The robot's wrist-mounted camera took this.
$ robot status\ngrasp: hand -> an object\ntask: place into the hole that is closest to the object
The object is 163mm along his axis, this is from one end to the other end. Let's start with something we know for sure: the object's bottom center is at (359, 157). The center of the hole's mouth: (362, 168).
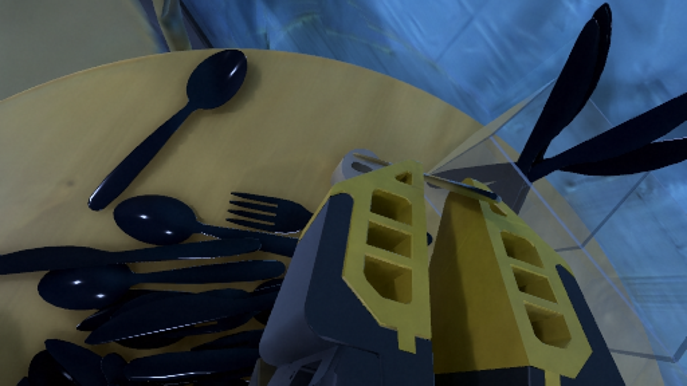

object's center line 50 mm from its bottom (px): (380, 164)
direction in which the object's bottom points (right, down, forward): [-0.17, -0.15, 0.98]
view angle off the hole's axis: 23°
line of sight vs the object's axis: 12°
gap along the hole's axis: 19 mm
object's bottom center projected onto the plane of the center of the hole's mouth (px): (351, 166)
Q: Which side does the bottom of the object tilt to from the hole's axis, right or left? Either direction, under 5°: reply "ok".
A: ok
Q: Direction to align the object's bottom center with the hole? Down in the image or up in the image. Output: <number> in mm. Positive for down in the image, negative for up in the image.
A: 1
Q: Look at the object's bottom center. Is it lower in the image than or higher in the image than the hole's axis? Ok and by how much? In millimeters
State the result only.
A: higher, 1 mm
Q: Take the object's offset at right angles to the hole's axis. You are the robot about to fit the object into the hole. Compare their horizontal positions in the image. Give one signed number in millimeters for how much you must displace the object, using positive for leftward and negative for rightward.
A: -7 mm
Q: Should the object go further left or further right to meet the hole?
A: right
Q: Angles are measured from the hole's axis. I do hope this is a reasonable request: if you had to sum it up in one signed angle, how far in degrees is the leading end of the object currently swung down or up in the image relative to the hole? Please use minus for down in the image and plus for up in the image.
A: +22°
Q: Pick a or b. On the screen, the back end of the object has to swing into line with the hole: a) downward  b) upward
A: b
